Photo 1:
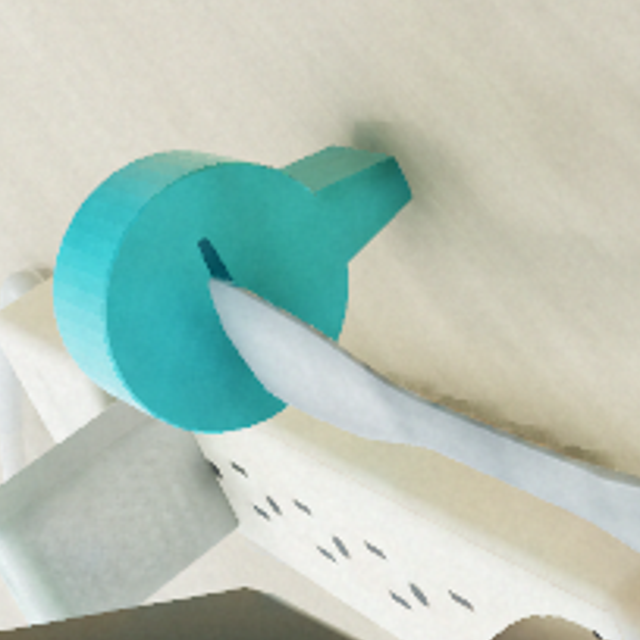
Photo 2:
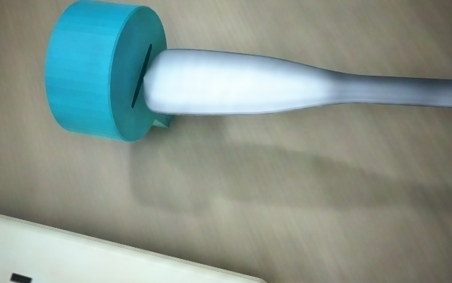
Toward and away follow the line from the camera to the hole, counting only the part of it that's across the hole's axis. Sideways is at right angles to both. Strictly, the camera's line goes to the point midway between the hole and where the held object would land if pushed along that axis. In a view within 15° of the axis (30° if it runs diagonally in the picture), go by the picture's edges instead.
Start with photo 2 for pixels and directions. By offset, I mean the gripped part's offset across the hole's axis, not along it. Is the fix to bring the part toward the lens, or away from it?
Away from the lens, 4.5 mm.

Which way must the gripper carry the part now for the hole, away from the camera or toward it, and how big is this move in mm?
Away from the camera, 4.5 mm.

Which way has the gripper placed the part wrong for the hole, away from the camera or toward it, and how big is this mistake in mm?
Toward the camera, 4.5 mm.

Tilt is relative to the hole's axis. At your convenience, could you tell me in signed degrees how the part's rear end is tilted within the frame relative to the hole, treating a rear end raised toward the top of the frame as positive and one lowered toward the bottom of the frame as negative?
+3°

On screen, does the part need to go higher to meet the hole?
Yes
